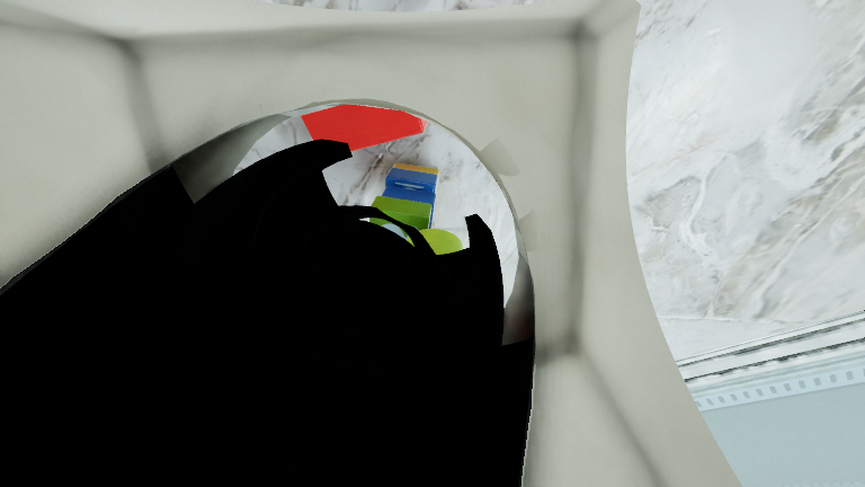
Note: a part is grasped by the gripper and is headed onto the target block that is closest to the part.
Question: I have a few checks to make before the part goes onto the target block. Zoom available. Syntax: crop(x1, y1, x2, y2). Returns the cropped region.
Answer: crop(290, 110, 530, 350)
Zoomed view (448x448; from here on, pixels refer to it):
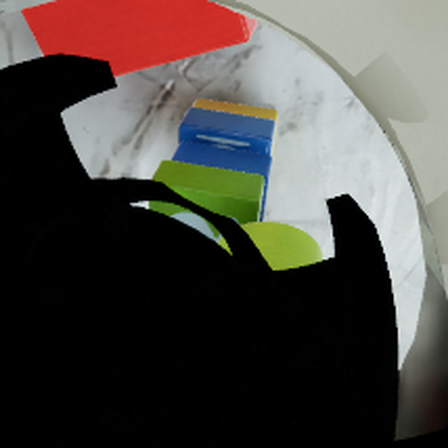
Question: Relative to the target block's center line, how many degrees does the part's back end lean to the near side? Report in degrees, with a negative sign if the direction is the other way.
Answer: -11
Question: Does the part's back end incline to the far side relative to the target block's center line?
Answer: Yes
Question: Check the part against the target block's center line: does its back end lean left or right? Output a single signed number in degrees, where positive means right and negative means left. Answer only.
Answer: +7
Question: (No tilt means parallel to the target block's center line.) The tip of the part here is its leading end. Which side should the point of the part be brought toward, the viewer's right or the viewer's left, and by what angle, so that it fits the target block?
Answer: The viewer's right, 7°
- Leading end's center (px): (268, 258)
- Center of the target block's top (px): (201, 238)
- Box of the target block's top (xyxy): [146, 183, 259, 286]
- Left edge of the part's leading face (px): (213, 249)
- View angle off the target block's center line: 38 degrees
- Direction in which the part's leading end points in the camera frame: [0.03, -0.76, 0.65]
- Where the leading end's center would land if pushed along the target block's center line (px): (270, 245)
